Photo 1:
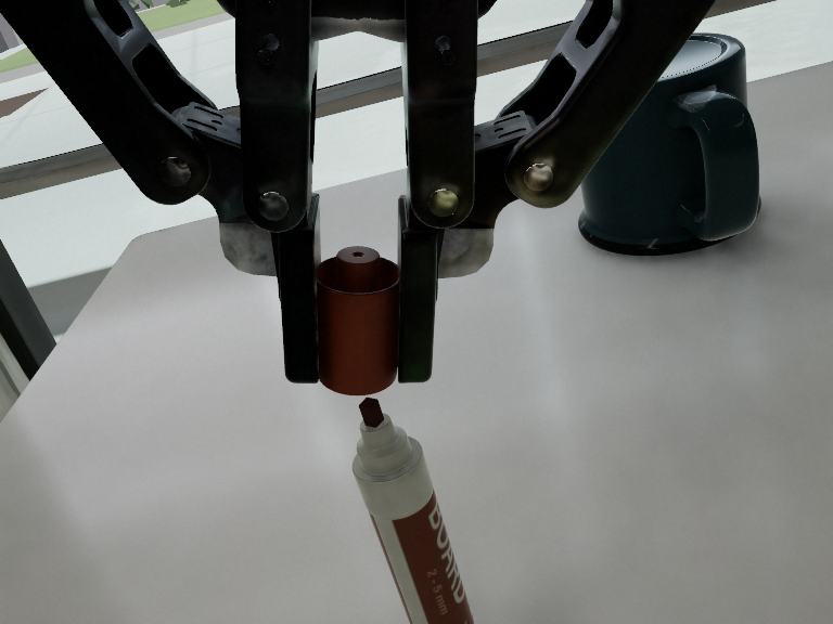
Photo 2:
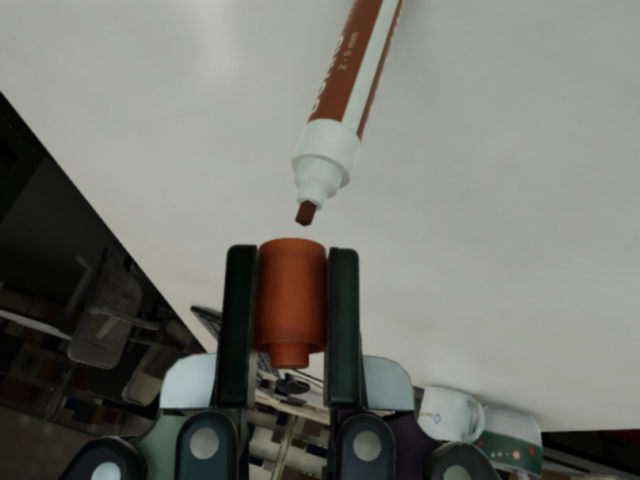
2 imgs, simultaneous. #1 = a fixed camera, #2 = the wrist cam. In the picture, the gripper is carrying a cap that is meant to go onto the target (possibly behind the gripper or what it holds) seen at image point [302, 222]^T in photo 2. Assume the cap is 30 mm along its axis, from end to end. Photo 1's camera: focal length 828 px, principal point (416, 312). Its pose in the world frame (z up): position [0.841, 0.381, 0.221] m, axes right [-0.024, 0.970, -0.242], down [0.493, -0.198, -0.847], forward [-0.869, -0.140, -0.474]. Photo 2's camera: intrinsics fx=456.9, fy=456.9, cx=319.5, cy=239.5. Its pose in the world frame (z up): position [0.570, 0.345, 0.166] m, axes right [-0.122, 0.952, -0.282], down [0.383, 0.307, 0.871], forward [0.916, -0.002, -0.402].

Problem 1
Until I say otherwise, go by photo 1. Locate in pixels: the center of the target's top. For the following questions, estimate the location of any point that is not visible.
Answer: (367, 401)

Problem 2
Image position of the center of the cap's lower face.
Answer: (357, 373)

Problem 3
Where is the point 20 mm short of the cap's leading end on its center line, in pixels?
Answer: (357, 297)

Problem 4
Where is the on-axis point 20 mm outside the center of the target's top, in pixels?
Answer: (343, 330)

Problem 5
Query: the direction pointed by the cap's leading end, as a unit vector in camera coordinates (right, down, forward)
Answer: [-0.04, 0.87, 0.49]

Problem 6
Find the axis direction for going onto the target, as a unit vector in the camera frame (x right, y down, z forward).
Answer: [0.24, 0.85, 0.47]

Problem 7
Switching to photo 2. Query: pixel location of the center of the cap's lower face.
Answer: (292, 250)

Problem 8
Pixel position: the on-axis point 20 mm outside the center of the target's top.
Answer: (279, 290)

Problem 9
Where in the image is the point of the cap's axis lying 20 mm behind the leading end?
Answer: (290, 325)

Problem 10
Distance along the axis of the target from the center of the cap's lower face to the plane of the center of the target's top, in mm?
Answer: 8.5 mm

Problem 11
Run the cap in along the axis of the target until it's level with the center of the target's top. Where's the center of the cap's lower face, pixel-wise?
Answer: (302, 223)

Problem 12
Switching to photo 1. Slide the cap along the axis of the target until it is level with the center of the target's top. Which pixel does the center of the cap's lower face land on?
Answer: (367, 402)

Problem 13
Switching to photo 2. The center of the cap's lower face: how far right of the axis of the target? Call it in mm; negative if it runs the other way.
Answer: -0.2

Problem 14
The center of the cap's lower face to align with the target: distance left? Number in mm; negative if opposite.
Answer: -0.2

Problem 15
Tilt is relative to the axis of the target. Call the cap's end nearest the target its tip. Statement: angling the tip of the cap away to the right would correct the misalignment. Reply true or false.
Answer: true

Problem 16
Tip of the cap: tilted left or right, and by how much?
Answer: Left by 16°
